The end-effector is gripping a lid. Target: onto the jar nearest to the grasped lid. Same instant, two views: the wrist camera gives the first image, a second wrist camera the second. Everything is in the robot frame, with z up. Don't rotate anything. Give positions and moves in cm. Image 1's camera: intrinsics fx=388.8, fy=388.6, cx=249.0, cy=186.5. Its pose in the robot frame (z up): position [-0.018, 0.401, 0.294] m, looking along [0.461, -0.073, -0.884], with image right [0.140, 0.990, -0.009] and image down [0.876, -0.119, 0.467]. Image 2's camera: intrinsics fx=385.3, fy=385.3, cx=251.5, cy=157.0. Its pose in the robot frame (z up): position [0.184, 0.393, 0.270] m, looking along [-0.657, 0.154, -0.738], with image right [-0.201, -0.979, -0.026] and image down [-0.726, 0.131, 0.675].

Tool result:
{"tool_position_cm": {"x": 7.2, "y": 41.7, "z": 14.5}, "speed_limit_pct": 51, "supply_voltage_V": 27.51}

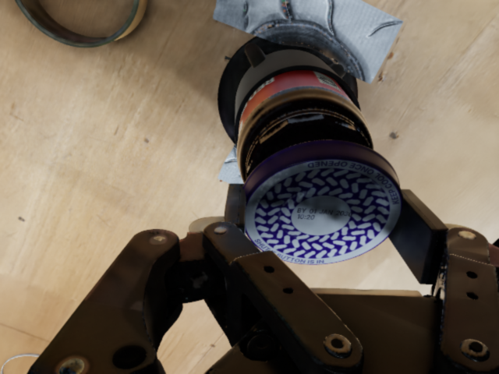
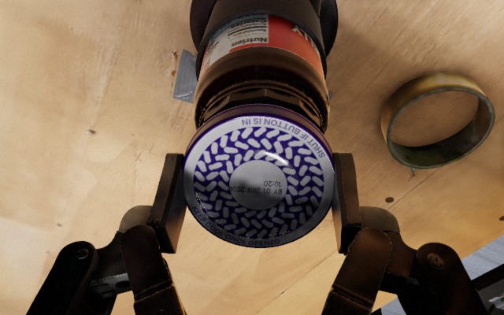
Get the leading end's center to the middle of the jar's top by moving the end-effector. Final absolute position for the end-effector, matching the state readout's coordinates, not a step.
{"x": 7.1, "y": 41.7, "z": 12.7}
